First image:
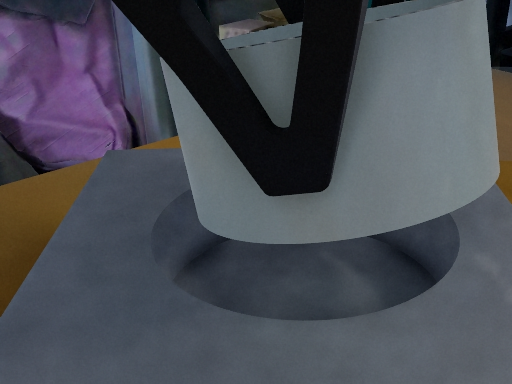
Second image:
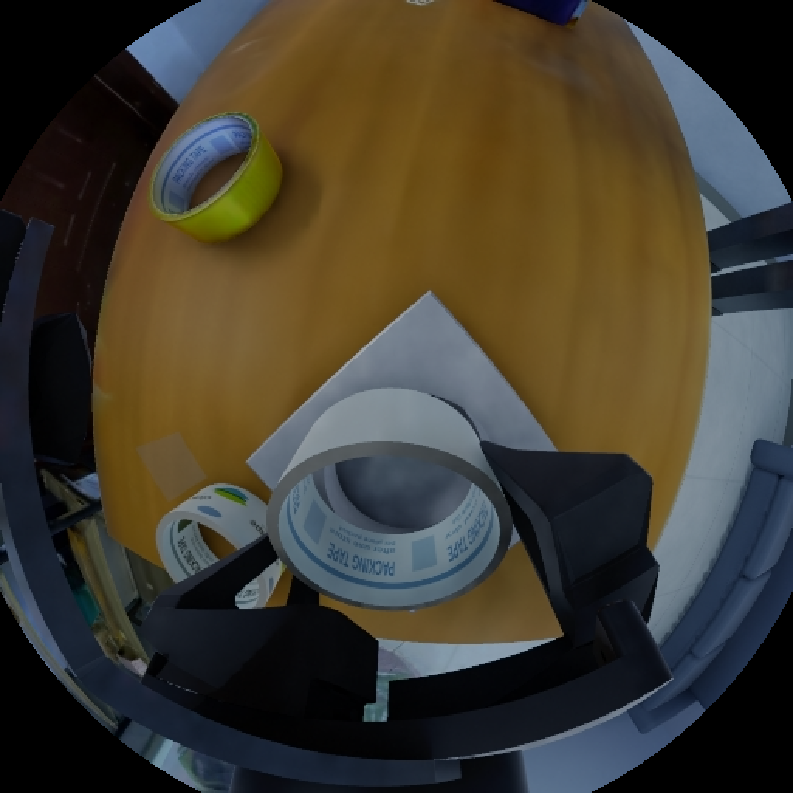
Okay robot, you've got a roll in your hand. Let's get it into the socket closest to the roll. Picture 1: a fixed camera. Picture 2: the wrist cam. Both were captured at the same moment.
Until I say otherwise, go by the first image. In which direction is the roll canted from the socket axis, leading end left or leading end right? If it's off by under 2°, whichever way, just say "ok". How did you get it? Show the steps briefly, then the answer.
Leading end at (341, 182)
10 mm back along its center line: (336, 149)
If it were straight, that would be at (342, 150)
The difference has a component of 6.1 px left
At about 3.56 px/mm, that's 6.1 / 3.56 = 1.7 mm
Its rear end leans asin(1.7 / 10) = 10° that way, so its leading end points right
So: Right

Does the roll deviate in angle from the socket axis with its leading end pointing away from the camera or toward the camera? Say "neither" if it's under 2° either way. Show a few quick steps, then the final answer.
If it were straight, the roll would be seen about 64° from end-on
It's seen about 73° from end-on
Its rear end leans 73 - 64 = 9° away from the camera, so its leading end points toward the camera
So: Toward

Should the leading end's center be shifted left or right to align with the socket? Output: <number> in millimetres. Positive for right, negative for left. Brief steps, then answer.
Leading end at (341, 182), socket at (302, 224)
Gap along the axis ≈ 12.1 mm
Pushed straight in, it lands at (340, 219)
Its miss has a component of 38.7 px right
Scale that way ≈ 3.39 px/mm
Offset = 38.7 / 3.39 = 11.4 mm
So: -11.4
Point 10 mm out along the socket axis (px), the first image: (301, 193)
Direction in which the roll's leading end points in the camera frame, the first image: [0.20, 0.94, 0.29]
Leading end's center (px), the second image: (392, 476)
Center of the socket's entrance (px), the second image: (411, 480)
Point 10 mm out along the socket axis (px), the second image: (412, 488)
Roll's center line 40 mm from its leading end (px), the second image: (388, 539)
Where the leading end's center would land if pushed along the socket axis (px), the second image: (392, 467)
